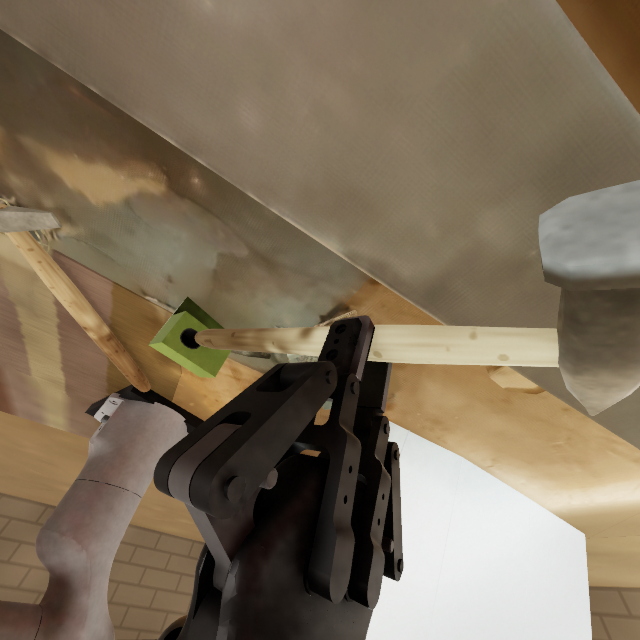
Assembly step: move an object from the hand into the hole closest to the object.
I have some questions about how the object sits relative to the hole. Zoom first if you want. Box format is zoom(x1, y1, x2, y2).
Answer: zoom(140, 280, 250, 390)
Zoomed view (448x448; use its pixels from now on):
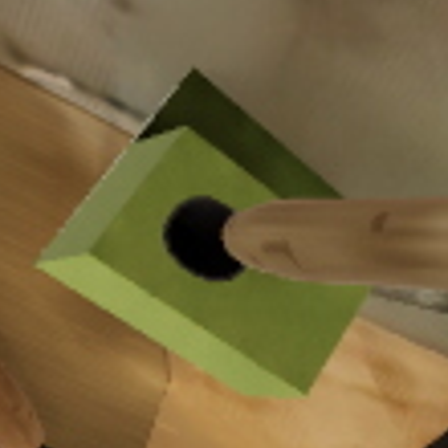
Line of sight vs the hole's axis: 25 degrees
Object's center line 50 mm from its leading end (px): (364, 241)

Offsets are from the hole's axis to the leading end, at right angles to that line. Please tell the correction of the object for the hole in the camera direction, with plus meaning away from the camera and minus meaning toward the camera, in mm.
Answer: +7 mm
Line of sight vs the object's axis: 27 degrees
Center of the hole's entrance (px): (210, 239)
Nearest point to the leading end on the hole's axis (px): (276, 227)
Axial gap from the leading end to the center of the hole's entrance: 37 mm

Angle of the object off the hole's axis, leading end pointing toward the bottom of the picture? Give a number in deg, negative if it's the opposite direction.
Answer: -5

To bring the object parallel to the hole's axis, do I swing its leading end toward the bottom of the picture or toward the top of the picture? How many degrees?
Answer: Down, 5 degrees
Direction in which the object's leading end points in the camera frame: [-0.77, 0.03, 0.64]
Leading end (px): (252, 238)
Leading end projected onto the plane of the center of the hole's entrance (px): (187, 250)
